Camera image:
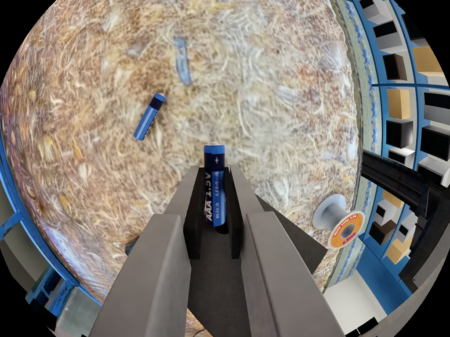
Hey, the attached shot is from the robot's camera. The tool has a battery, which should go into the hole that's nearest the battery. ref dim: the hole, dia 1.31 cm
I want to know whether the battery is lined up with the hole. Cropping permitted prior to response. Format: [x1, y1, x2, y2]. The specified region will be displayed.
[170, 140, 280, 250]
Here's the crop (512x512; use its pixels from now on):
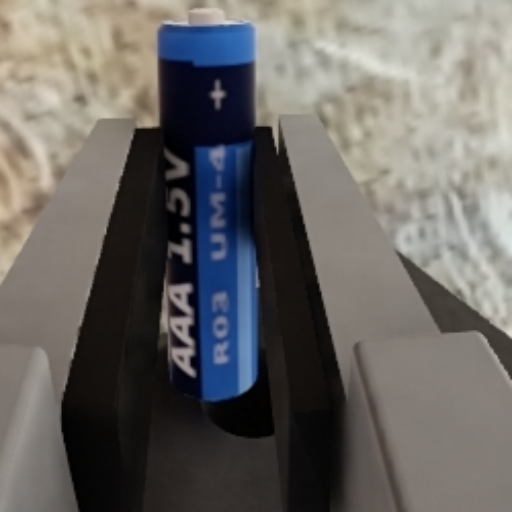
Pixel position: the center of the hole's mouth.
[253, 391]
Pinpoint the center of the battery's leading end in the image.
[213, 381]
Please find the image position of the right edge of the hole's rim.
[307, 391]
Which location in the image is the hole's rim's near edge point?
[253, 438]
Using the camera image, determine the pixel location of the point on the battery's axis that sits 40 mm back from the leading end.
[206, 39]
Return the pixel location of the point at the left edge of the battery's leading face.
[170, 381]
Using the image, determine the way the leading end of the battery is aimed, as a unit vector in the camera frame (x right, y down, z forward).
[0.00, 0.97, 0.23]
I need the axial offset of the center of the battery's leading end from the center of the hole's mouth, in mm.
2.3 mm
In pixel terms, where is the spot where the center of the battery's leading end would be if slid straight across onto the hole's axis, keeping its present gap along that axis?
[254, 380]
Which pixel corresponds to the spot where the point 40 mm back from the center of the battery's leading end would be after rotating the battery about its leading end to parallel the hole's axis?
[211, 113]
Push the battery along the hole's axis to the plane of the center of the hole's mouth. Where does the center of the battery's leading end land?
[213, 391]
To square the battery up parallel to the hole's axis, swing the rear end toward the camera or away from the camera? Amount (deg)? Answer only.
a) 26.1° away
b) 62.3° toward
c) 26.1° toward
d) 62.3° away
c
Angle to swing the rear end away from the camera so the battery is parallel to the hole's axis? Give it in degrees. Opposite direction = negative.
-26.1
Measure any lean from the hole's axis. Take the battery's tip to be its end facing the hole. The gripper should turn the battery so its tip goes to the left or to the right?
So the tip goes to the left.
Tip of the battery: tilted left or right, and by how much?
Right by 2.0°
